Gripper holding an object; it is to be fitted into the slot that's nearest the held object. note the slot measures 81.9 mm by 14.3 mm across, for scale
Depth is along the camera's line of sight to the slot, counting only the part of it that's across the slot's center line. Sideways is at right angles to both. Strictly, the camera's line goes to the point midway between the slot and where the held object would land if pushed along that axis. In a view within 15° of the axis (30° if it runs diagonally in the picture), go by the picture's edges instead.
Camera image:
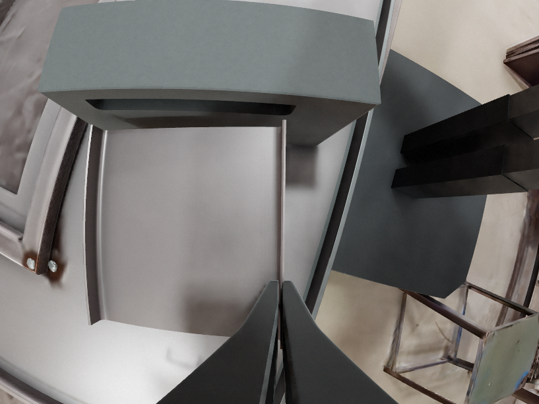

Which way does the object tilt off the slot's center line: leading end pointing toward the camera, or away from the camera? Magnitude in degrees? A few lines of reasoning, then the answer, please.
Leading end at (181, 124)
50 mm back along its center line: (176, 259)
If it were straight, that would be at (176, 258)
The difference has a component of 0.5 px toward the camera
At about 0.48 px/mm, that's 0.5 / 0.48 = 1.0 mm
Its rear end leans asin(1.0 / 50) = 1° that way, so its leading end points away from the camera
So: 1° away
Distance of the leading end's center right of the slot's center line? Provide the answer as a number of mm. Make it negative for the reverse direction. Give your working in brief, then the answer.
Leading end at (181, 124), slot at (187, 105)
Gap along the axis ≈ 7.6 mm
Pushed straight in, it lands at (183, 105)
Its miss has a component of 4.0 px left
Scale that way ≈ 2.57 px/mm
Offset = 4.0 / 2.57 = 1.6 mm
So: -1.6
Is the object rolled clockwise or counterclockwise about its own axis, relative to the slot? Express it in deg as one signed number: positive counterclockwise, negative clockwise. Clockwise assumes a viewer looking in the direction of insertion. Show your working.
Across its leading end, its midline runs from (96, 128) to (285, 124)
Matched to the slot, that would run from (89, 123) to (284, 129)
So it's rolled about 10° counterclockwise
So: +10
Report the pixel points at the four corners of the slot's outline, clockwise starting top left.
(84, 99), (296, 105), (289, 116), (98, 110)
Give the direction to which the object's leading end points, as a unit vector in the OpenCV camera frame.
[0.01, -0.99, 0.11]
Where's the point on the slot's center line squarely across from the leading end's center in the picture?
(185, 124)
